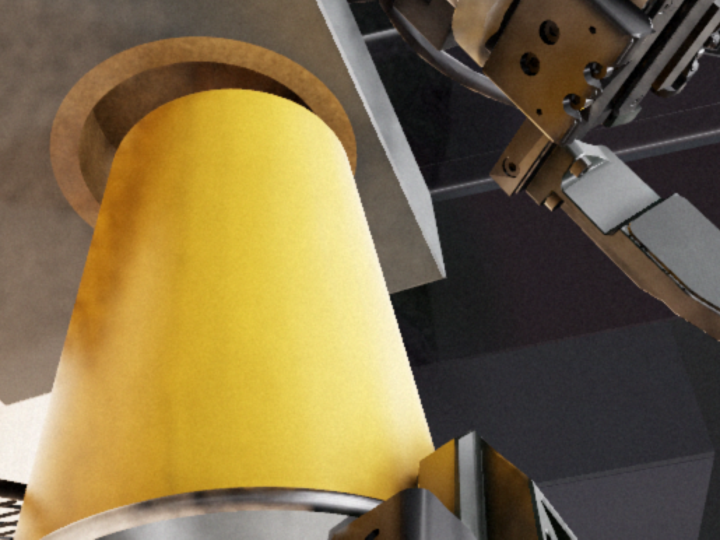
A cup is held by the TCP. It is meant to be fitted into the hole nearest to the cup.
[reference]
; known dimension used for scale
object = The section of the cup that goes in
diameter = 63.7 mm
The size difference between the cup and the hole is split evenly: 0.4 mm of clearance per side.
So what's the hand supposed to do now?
Move the cup 6.7 mm left and 3.4 mm away from the camera. Then guide it straight in.
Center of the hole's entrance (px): (206, 163)
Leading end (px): (232, 177)
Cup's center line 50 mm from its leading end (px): (235, 335)
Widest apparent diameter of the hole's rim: 251 px
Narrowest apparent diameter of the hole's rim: 187 px
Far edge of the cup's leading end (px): (228, 256)
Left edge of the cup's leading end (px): (113, 175)
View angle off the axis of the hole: 42 degrees
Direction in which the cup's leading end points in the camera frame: [-0.10, -0.70, 0.71]
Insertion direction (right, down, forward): [-0.07, -0.69, 0.72]
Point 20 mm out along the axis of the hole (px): (203, 217)

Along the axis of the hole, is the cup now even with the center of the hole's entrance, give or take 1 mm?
No
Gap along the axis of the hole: 8.8 mm
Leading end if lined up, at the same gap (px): (205, 186)
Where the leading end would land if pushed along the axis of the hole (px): (232, 154)
